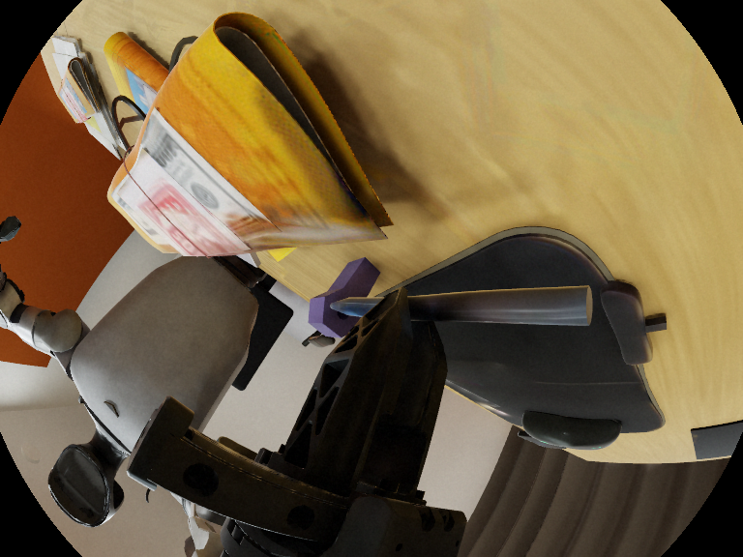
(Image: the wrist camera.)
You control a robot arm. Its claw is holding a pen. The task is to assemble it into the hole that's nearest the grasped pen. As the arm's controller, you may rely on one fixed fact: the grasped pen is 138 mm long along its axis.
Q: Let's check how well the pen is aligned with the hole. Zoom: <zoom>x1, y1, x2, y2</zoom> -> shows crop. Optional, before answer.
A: <zoom>270, 250, 370, 350</zoom>
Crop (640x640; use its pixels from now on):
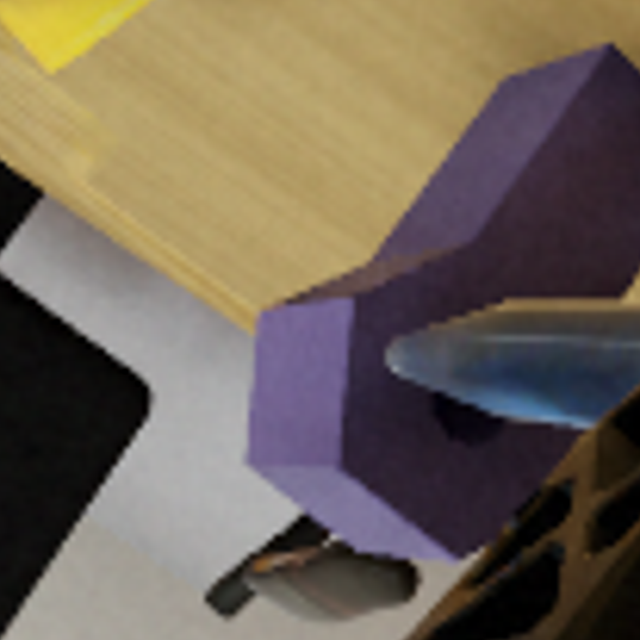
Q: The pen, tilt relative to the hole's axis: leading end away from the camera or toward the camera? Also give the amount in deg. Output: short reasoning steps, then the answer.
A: If it were straight, the pen would be seen about 28° from end-on
It's seen about 26° from end-on
Its back end leans 28 - 26 = 2° toward the camera, so its leading end points away from the camera
Final answer: away, 2°
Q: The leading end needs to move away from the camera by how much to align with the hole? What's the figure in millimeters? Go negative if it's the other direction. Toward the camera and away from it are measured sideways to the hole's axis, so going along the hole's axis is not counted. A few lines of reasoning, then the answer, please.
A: Leading end at [405, 356], hole at [472, 398]
Gap along the axis ≈ 1.6 mm
Pushed straight in, it lands at [398, 356]
Its miss has a component of 71.4 px toward the camera
Scale that way ≈ 9.05 px/mm
Offset = 71.4 / 9.05 = 7.9 mm
Final answer: +7.9
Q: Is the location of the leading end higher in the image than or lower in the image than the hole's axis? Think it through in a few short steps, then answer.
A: Leading end at [405, 356], hole at [472, 398]
Gap along the axis ≈ 1.6 mm
Pushed straight in, it lands at [398, 356]
Its miss has a component of 46.1 px up in the image
Scale that way ≈ 10.31 px/mm
Offset = 46.1 / 10.31 = 4.5 mm
Final answer: higher
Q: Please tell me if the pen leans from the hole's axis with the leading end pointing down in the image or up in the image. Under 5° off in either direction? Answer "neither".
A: neither
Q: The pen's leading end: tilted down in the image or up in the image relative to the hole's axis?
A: up
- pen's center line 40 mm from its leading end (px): [635, 359]
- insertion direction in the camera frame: [-0.58, 0.12, 0.81]
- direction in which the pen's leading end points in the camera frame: [-0.55, 0.08, 0.83]
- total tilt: 3°
